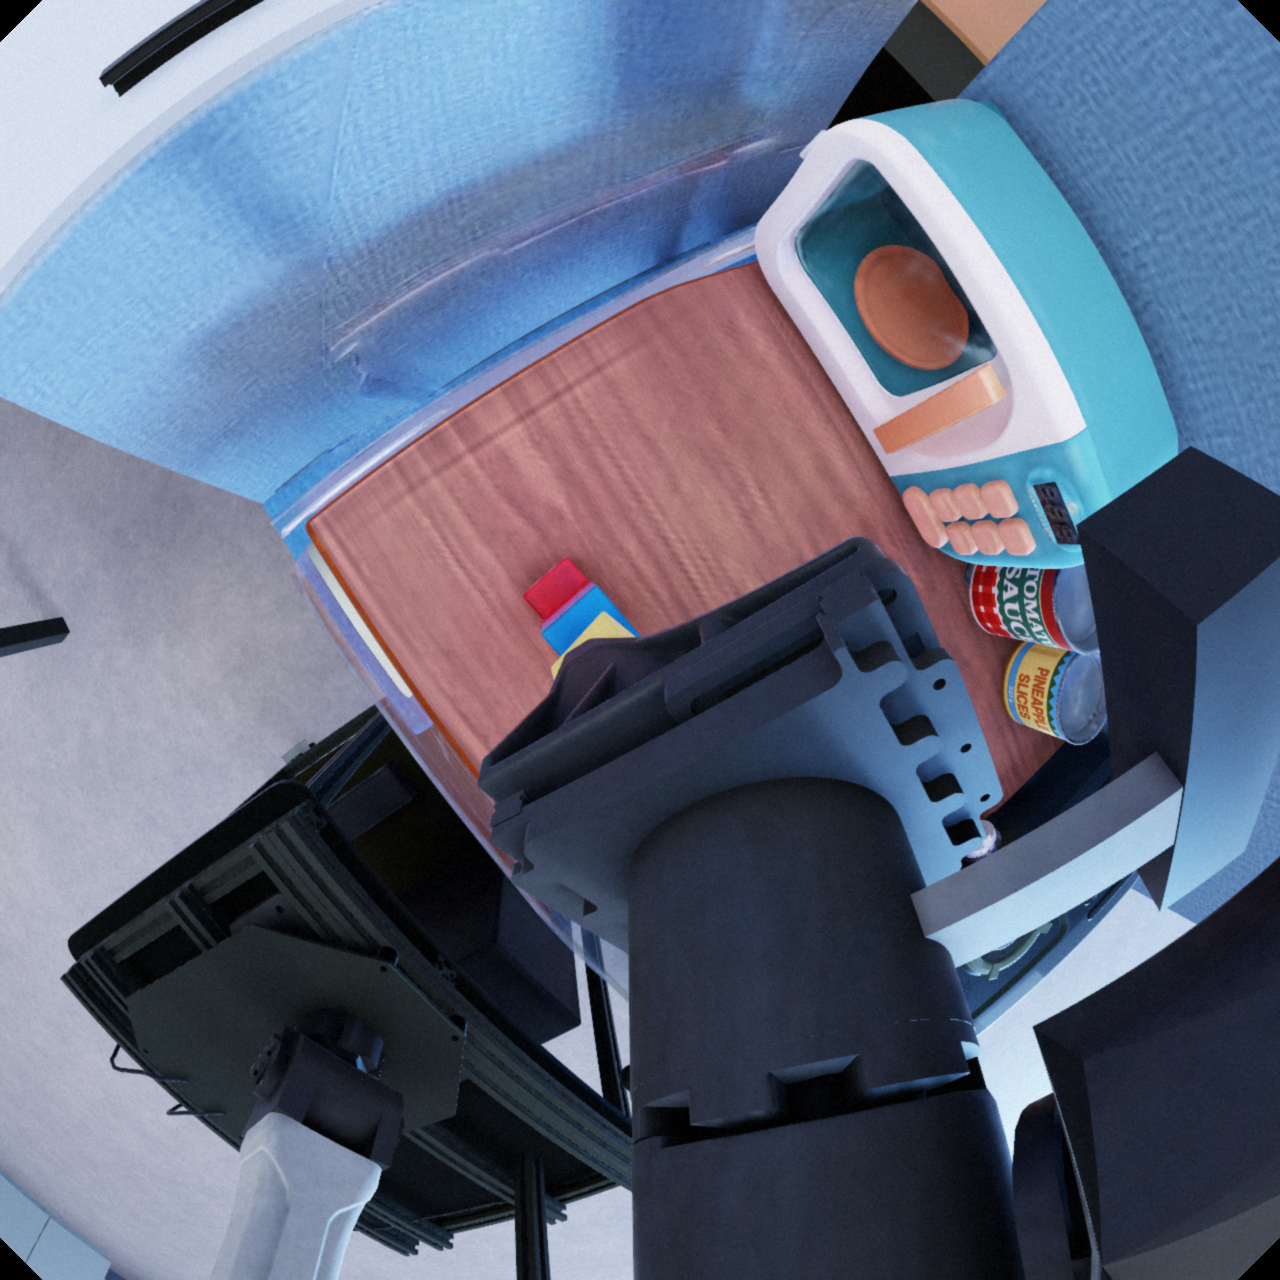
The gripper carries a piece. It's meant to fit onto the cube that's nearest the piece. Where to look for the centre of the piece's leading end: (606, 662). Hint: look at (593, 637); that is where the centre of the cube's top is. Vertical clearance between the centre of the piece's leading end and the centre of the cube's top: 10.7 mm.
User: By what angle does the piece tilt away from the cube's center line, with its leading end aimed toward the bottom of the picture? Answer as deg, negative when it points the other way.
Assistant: -14
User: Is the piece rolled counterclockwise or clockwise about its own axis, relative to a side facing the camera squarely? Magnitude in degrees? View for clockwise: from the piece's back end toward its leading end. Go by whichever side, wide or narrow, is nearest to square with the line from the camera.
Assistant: Counterclockwise, 22°
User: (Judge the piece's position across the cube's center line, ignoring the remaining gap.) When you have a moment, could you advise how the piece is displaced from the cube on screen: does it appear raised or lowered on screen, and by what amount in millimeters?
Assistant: Lowered, 8 mm
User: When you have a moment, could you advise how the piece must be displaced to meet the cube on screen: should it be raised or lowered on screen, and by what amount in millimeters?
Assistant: Raised, 8 mm
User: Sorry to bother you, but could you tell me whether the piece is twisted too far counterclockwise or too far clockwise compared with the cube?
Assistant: Counterclockwise
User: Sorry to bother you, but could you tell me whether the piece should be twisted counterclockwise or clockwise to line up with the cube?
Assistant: Clockwise
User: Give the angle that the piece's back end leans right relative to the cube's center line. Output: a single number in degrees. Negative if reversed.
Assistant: +7
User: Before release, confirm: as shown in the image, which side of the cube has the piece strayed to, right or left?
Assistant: Right
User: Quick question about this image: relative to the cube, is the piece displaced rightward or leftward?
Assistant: It's displaced rightward.
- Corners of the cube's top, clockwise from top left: (539, 633), (596, 583), (645, 641), (589, 690)
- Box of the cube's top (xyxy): [539, 583, 645, 690]
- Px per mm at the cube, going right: 2.6
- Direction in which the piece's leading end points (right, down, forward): [-0.27, -0.38, 0.89]
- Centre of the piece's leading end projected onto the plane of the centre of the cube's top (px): (603, 657)
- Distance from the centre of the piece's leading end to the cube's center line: 9 mm
